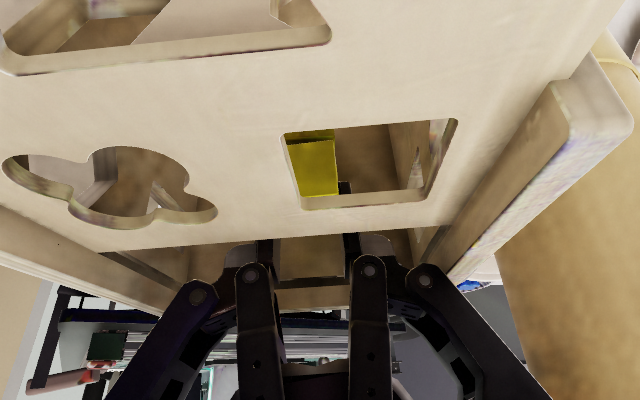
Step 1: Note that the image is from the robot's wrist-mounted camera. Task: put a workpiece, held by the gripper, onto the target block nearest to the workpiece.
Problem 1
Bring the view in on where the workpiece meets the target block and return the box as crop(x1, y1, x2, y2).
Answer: crop(230, 90, 370, 230)
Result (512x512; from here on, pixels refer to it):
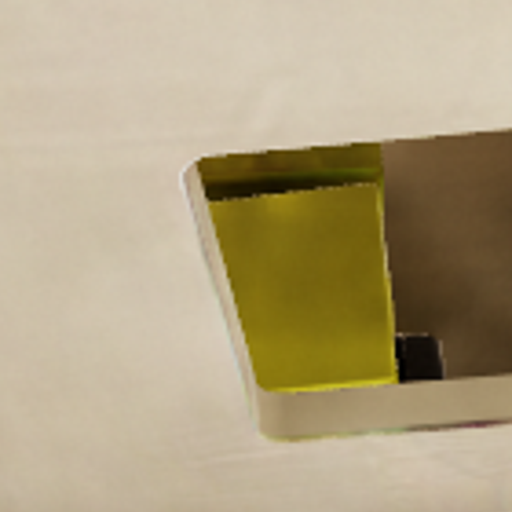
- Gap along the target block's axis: 0.56 cm
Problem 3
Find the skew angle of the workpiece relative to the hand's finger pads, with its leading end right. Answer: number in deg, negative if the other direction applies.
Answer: 0
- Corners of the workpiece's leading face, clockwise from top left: (137, 208), (376, 179), (393, 308), (188, 331)
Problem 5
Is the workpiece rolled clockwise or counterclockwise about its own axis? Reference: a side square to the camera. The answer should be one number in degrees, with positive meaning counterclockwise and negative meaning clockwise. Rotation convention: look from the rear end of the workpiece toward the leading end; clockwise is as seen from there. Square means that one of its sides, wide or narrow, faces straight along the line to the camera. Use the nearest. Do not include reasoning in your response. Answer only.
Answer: 7
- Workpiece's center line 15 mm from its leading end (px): (279, 360)
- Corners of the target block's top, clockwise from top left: (153, 183), (385, 172), (380, 297), (181, 307)
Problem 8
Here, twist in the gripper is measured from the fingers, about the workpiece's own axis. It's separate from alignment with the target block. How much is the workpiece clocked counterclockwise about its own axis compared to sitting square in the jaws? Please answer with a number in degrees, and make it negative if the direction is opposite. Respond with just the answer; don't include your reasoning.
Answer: 6
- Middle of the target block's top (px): (275, 244)
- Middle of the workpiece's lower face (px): (274, 262)
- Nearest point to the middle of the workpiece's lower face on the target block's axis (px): (276, 279)
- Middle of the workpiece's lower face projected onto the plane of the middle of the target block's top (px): (273, 227)
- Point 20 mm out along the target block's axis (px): (280, 372)
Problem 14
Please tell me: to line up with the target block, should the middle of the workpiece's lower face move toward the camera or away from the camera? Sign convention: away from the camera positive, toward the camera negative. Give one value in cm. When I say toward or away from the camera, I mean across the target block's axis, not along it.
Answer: 0.40
